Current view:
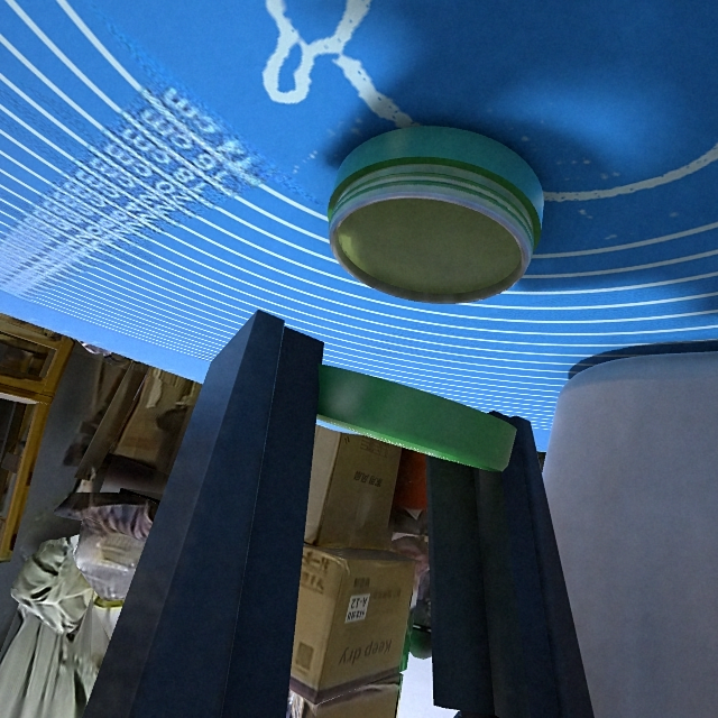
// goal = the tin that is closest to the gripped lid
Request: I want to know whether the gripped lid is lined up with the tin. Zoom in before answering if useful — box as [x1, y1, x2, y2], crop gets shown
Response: [180, 140, 570, 530]
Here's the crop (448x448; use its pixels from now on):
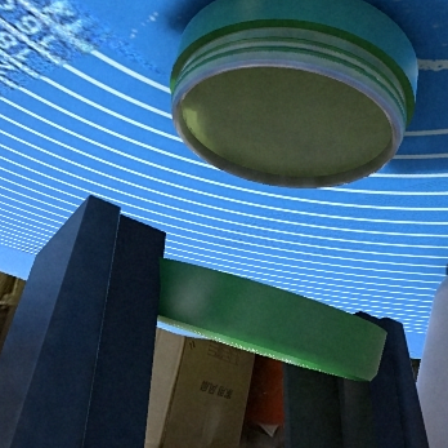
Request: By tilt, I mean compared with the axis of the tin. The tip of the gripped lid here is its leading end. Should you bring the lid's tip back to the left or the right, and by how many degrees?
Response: The left, 6°
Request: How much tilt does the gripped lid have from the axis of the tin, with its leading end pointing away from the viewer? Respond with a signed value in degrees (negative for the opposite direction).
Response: -8
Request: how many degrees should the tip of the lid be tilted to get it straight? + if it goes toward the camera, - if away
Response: -8°
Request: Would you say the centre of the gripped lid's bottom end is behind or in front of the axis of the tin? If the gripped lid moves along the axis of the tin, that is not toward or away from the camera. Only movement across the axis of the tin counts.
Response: Behind
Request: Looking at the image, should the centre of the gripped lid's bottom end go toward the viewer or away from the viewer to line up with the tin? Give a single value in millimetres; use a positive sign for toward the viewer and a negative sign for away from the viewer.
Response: 5.2
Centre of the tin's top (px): (280, 138)
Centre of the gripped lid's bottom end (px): (249, 295)
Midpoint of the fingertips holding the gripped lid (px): (235, 290)
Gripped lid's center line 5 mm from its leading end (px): (241, 322)
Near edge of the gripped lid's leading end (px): (249, 277)
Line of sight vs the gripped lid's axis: 85°
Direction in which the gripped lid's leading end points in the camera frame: [0.29, -0.94, 0.15]
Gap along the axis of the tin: 28.3 mm
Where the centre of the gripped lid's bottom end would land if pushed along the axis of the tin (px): (275, 152)
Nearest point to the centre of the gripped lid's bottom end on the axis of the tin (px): (253, 288)
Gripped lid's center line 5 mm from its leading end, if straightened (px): (244, 323)
